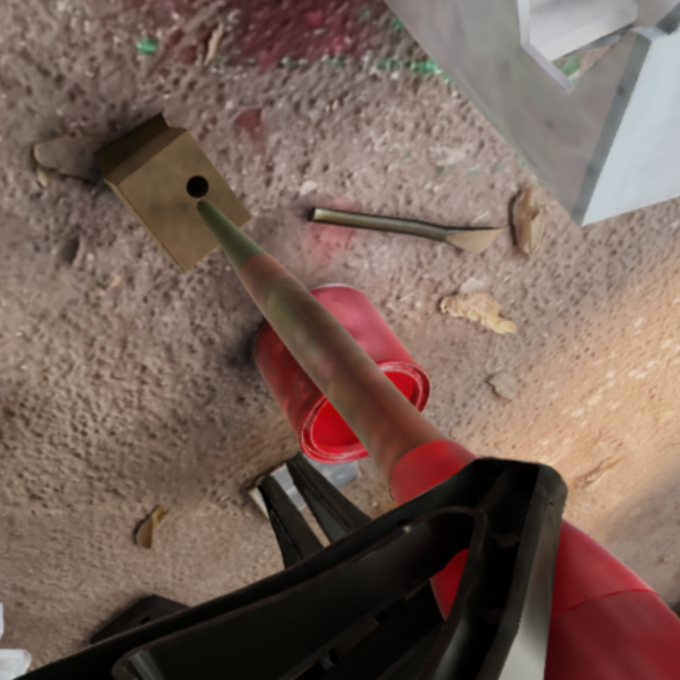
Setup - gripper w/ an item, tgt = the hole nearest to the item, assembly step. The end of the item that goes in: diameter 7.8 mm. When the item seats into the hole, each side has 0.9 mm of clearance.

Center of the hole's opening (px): (197, 186)
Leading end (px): (200, 203)
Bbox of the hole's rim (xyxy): [186, 175, 208, 198]
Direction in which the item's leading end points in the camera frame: [-0.15, -0.24, 0.96]

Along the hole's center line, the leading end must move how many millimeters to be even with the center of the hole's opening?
Hard to tell when looking along the axis: roughly 0 to 28 mm. A side view would help.
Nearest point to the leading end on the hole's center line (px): (200, 188)
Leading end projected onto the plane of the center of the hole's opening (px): (197, 202)

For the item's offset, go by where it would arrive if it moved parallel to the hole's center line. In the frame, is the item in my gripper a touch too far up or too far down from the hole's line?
down

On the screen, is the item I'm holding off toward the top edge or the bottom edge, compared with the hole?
bottom

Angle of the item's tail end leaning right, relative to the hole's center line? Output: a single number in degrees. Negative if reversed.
-4

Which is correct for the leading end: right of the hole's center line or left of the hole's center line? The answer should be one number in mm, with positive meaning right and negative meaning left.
0.0

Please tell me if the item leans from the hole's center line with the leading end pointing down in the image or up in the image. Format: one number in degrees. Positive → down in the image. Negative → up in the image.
-5

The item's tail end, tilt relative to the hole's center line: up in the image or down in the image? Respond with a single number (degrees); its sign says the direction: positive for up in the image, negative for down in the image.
-5
